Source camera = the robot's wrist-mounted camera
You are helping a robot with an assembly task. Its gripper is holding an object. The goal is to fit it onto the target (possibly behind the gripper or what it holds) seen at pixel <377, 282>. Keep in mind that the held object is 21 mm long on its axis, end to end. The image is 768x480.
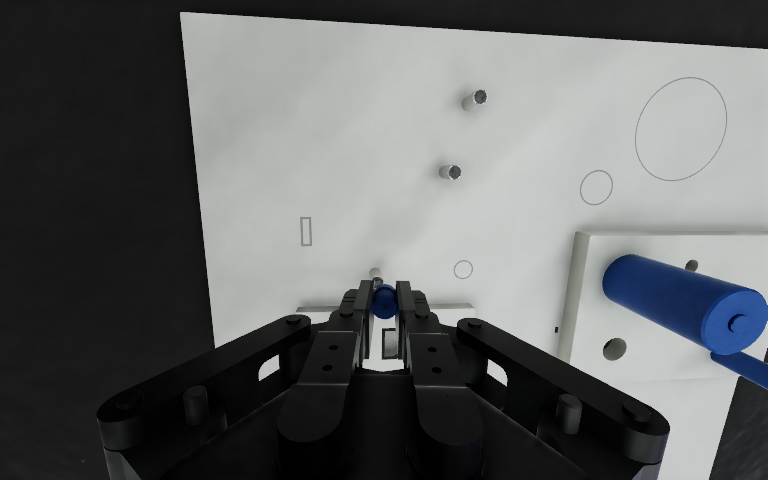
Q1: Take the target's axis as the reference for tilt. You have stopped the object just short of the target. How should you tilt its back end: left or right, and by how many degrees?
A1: Right, 6.1°
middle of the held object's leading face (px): (385, 294)
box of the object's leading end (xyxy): [373, 283, 396, 305]
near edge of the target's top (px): (375, 276)
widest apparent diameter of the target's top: 14 px
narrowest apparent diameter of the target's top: 13 px
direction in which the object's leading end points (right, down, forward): [0.01, -0.22, 0.98]
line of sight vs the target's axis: 20.4°
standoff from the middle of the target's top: 18.4 mm
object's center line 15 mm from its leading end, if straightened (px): (388, 306)
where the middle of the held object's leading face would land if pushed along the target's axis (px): (382, 282)
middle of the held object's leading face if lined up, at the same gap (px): (379, 294)
